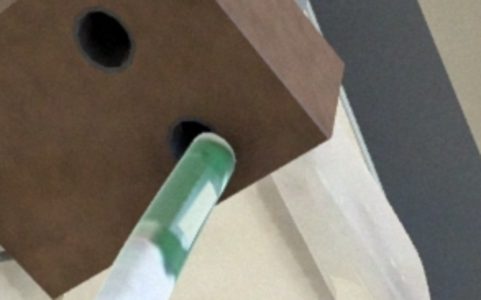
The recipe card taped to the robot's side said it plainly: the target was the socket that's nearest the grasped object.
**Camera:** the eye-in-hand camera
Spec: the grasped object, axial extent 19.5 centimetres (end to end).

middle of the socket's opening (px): [196, 147]
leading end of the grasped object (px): [214, 154]
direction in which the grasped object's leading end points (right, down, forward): [0.32, -0.57, 0.76]
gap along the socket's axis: 2.1 mm
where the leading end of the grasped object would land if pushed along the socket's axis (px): [216, 149]
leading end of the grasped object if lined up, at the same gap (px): [194, 152]
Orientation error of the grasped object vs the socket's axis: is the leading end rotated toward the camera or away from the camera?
toward
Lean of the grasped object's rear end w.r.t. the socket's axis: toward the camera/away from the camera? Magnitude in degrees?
away, 7°
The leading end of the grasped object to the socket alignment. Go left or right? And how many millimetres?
left, 4.2 mm
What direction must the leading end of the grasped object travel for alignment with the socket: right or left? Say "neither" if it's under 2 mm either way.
left
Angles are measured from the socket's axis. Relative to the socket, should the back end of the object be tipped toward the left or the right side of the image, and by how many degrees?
Toward the right side, 8 degrees
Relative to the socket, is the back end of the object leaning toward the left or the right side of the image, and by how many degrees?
Toward the left side, 8 degrees
